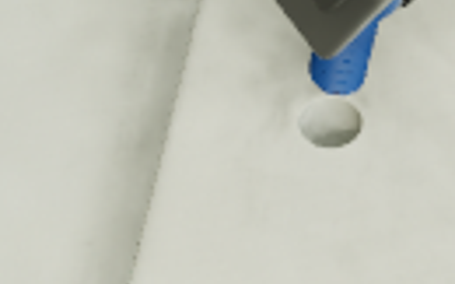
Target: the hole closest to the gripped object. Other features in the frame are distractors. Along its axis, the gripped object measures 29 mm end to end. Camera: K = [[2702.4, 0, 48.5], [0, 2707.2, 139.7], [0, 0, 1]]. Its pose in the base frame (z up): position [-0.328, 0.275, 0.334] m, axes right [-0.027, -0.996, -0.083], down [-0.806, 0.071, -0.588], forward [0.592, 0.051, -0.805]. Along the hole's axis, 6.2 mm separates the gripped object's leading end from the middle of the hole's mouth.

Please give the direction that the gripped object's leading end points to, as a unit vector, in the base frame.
[0.05, 0.13, -0.99]

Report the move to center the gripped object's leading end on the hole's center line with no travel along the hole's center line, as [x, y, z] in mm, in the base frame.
[-3.8, 1.2, 0.0]

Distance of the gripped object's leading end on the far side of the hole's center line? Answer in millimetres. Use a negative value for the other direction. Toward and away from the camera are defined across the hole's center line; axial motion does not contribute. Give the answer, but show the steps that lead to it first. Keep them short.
Leading end at (336, 73), hole at (330, 121)
Gap along the axis ≈ 6.2 mm
Pushed straight in, it lands at (336, 100)
Its miss has a component of 21.7 px to the far side
Scale that way ≈ 5.59 px/mm
Offset = 21.7 / 5.59 = 3.9 mm
Final answer: 3.9

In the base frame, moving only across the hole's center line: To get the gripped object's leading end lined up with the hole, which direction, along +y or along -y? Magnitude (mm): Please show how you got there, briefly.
Move right ≈ -0.8 mm, along [-0.09, -1.00, 0.00]
Move to the far side ≈ -3.9 mm, along [1.00, -0.09, 0.00]
y: -0.8 × -1.0 + -3.9 × -0.09 = 1.2 mm
Final answer: +y, 1.2 mm

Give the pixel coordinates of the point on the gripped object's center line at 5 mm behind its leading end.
(341, 53)

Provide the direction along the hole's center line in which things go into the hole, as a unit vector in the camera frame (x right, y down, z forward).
[0.08, 0.59, 0.80]

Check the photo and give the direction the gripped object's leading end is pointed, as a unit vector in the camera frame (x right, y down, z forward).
[-0.05, 0.55, 0.83]

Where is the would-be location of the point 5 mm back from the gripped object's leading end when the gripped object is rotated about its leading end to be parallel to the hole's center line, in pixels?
(336, 52)
